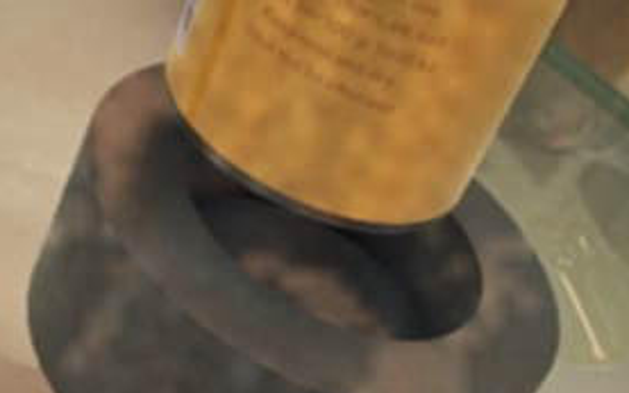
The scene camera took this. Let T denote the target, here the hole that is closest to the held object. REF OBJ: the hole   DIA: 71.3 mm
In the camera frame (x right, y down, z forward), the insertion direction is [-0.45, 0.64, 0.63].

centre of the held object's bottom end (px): (315,131)
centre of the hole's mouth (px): (340,221)
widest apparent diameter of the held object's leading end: 323 px
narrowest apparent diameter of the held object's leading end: 152 px
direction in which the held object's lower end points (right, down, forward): [-0.40, 0.67, 0.62]
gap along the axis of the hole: 13 mm
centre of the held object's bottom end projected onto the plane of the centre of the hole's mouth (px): (291,177)

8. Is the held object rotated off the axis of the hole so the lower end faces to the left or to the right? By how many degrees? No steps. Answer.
right, 3 deg

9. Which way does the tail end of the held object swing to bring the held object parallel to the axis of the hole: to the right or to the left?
right

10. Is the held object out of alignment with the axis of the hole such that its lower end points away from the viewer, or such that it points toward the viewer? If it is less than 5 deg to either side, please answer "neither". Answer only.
neither

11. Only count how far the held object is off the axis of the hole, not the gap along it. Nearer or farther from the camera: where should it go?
nearer

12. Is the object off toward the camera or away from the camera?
away from the camera
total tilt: 3 deg
